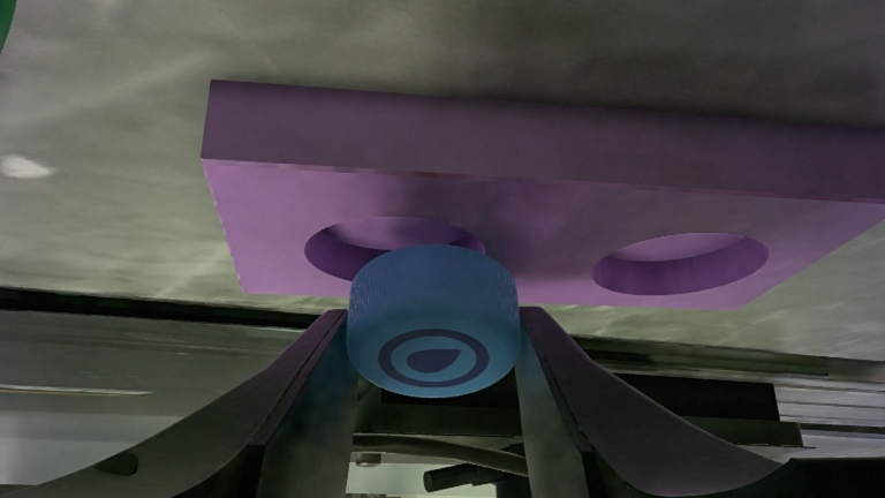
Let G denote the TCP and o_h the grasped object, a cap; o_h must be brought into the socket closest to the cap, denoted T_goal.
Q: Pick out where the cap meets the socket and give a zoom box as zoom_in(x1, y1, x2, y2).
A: zoom_in(230, 58, 670, 498)
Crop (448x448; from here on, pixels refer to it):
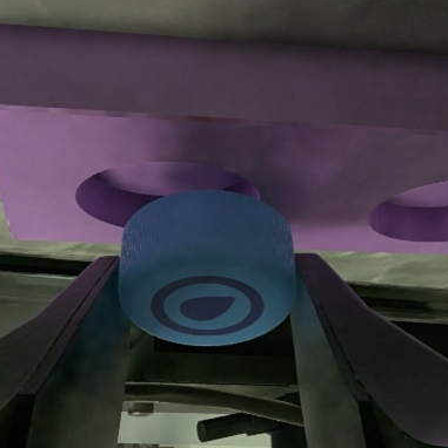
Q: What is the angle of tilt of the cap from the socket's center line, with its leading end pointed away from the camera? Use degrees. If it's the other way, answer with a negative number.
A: +17
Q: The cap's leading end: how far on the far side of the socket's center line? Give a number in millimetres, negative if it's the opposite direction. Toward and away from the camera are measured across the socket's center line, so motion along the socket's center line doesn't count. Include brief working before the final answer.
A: Leading end at (207, 244), socket at (168, 201)
Gap along the axis ≈ 7.2 mm
Pushed straight in, it lands at (207, 210)
Its miss has a component of 9.5 px away from the camera
Scale that way ≈ 1.94 px/mm
Offset = 9.5 / 1.94 = 4.9 mm
=> +4.9
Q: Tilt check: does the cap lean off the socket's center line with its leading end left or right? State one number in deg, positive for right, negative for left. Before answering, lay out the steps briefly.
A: Leading end at (207, 244)
10 mm back along its center line: (207, 288)
If it were straight, that would be at (207, 295)
The difference has a component of 0.8 px left
At about 5.36 px/mm, that's 0.8 / 5.36 = 0.1 mm
Its rear end leans asin(0.1 / 10) = 1° that way, so its leading end points right
=> +1
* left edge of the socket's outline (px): (76, 200)
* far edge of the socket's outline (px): (170, 232)
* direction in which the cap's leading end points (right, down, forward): [-0.01, -0.76, 0.64]
